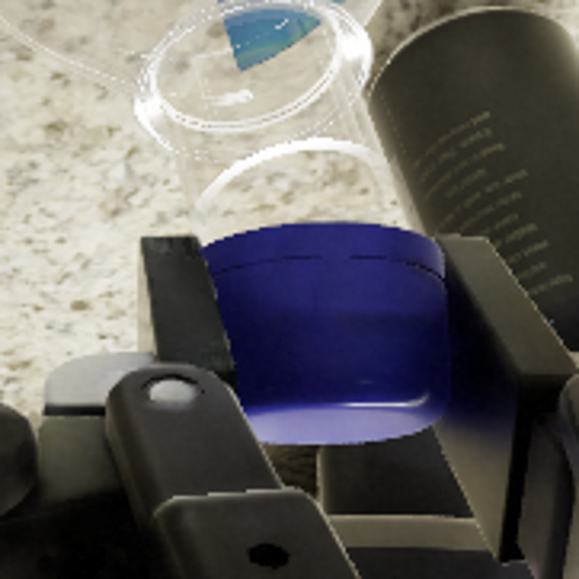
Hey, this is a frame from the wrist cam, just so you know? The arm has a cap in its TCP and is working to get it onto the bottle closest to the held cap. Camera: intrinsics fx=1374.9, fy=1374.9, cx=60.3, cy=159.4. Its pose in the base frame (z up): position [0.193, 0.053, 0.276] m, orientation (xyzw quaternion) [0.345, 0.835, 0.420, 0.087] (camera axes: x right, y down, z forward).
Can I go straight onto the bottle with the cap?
Not yet. Tilt the cap's rear end 13.4 degrees right and 15.0 degrees towards the camera, pivoting on its leading end. Then guide it straight on.
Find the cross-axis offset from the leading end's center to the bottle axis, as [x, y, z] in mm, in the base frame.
[0.4, -0.2, 0.0]
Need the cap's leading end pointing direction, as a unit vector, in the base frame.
[-0.31, -0.14, -0.94]
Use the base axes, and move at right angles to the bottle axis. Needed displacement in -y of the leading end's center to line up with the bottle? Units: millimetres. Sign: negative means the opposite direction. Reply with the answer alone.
+0.2
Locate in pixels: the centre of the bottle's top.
(292, 205)
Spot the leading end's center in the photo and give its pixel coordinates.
(313, 260)
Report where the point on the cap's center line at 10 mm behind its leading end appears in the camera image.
(318, 342)
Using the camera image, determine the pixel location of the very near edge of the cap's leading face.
(292, 221)
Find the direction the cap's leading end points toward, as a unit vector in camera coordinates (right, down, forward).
[0.01, -0.93, 0.37]
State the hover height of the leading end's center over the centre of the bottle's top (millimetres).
8.5
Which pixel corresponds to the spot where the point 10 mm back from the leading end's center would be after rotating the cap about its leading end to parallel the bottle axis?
(335, 330)
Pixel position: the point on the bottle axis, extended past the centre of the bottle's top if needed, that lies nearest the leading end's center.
(309, 261)
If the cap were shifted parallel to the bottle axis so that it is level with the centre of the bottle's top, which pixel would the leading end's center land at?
(295, 205)
